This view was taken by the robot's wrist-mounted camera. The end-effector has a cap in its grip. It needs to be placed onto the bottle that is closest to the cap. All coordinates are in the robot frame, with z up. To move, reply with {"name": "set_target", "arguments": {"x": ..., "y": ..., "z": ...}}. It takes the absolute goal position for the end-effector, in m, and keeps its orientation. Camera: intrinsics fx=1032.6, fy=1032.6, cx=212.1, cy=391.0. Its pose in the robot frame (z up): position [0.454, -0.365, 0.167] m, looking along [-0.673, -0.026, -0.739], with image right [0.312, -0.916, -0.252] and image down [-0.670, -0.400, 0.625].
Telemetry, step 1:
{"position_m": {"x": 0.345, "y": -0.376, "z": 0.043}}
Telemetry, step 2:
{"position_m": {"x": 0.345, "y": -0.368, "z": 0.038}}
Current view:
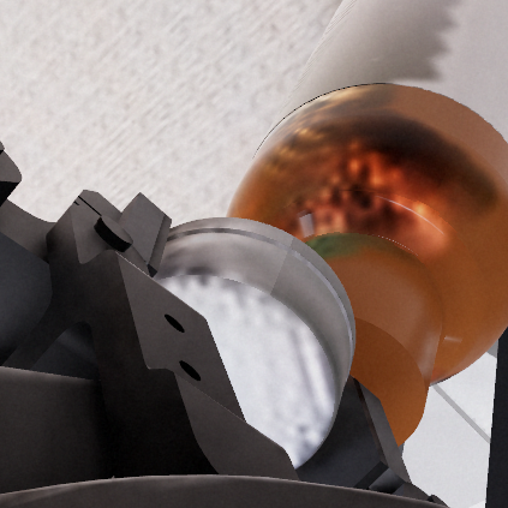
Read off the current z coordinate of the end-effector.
0.038
